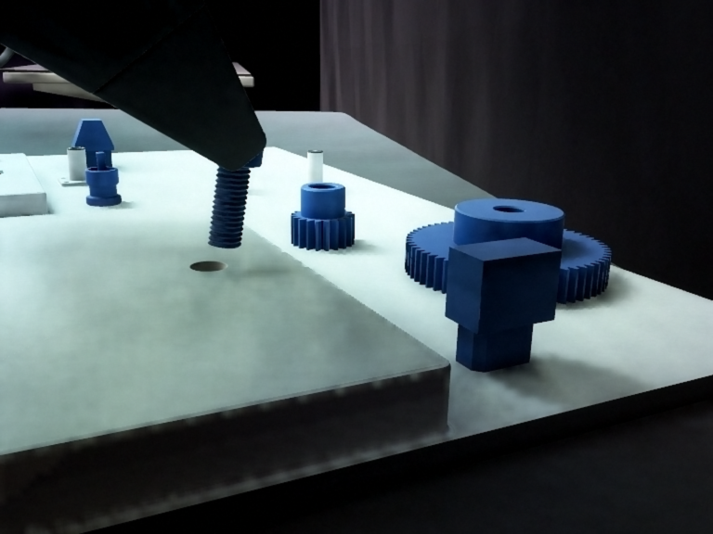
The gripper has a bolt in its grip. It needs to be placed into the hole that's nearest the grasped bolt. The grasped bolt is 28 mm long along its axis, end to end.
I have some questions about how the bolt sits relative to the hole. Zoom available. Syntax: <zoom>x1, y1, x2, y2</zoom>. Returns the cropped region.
<zoom>120, 120, 300, 300</zoom>
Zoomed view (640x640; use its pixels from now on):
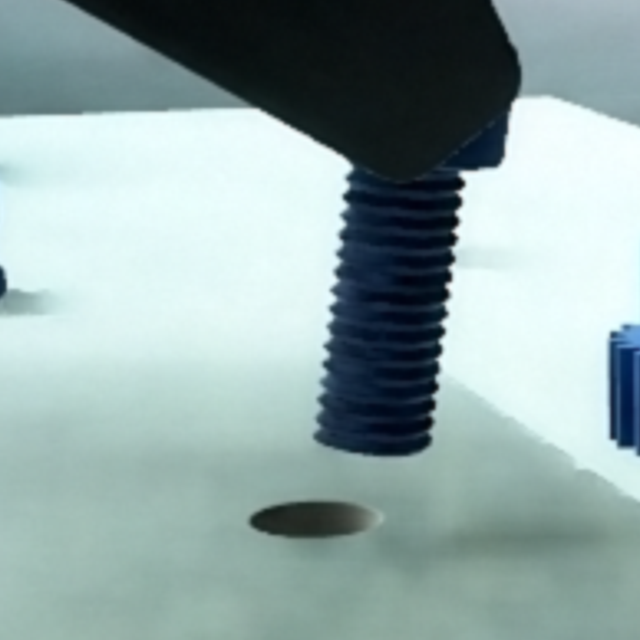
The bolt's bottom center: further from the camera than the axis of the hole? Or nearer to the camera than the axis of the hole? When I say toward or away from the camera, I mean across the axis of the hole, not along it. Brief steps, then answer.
Bottom at [371, 441], hole at [316, 517]
Gap along the axis ≈ 6.1 mm
Pushed straight in, it lands at [374, 526]
Its miss has a component of 9.8 px nearer to the camera
Scale that way ≈ 4.04 px/mm
Offset = 9.8 / 4.04 = 2.4 mm
Answer: nearer
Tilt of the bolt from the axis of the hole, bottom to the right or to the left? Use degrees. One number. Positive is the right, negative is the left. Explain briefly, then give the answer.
Bottom at [371, 441]
10 mm back along its center line: [389, 300]
If it were straight, that would be at [368, 299]
The difference has a component of 21.4 px to the right
At about 14.95 px/mm, that's 21.4 / 14.95 = 1.4 mm
Its upper end leans asin(1.4 / 10) = 8° that way, so its bottom points to the left
Answer: -8
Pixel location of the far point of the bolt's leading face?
[370, 426]
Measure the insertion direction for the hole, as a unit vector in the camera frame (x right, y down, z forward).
[-0.03, 0.96, 0.28]
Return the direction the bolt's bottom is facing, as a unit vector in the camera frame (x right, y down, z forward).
[-0.17, 0.95, 0.26]
